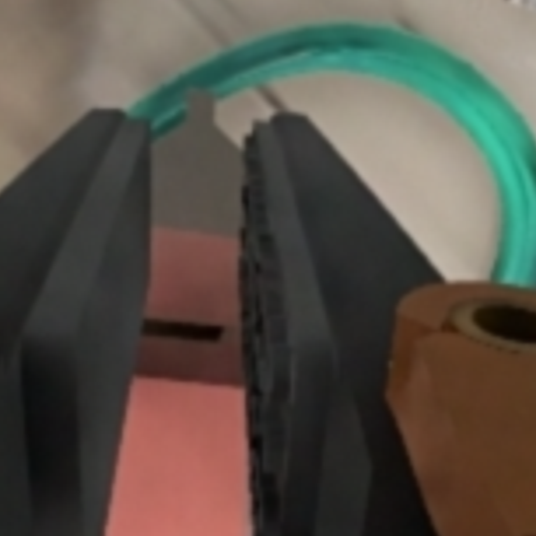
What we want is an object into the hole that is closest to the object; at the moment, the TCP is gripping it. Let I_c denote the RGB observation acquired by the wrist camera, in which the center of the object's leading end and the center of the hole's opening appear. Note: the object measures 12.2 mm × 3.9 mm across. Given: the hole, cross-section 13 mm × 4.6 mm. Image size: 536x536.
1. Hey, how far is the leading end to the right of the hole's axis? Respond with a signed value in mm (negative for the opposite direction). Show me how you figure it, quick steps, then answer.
Leading end at (194, 240), hole at (169, 329)
Gap along the axis ≈ 11.5 mm
Pushed straight in, it lands at (194, 328)
Its miss has a component of 24.2 px to the right
Scale that way ≈ 8.07 px/mm
Offset = 24.2 / 8.07 = 3.0 mm
Answer: 3.0

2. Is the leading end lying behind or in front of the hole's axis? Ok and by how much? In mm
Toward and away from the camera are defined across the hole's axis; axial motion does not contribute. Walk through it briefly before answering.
Leading end at (194, 240), hole at (169, 329)
Gap along the axis ≈ 11.5 mm
Pushed straight in, it lands at (194, 328)
Its miss has a component of 0.6 px away from the viewer
Scale that way ≈ 3.28 px/mm
Offset = 0.6 / 3.28 = 0.2 mm
Answer: behind, 0.2 mm

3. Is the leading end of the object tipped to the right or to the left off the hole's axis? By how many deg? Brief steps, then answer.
Leading end at (194, 240)
10 mm back along its center line: (196, 167)
If it were straight, that would be at (195, 159)
The difference has a component of 0.6 px to the right
At about 8.78 px/mm, that's 0.6 / 8.78 = 0.1 mm
Its back end leans asin(0.1 / 10) = 1° that way, so its leading end points to the left
Answer: left, 1°

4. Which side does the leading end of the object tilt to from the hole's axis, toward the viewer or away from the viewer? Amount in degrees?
away, 16°

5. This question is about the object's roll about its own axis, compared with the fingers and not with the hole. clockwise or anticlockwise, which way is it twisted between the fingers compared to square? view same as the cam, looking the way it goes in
clockwise

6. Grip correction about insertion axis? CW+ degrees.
-11°
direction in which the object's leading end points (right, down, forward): [-0.02, 0.70, 0.71]
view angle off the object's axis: 56°
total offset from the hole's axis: 3.0 mm
